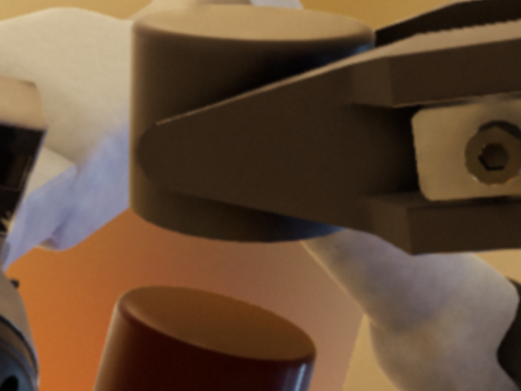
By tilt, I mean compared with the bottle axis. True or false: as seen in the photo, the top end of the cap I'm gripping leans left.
True
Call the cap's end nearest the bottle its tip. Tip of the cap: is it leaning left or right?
Right.
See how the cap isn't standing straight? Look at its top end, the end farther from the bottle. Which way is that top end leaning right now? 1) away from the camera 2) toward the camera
2
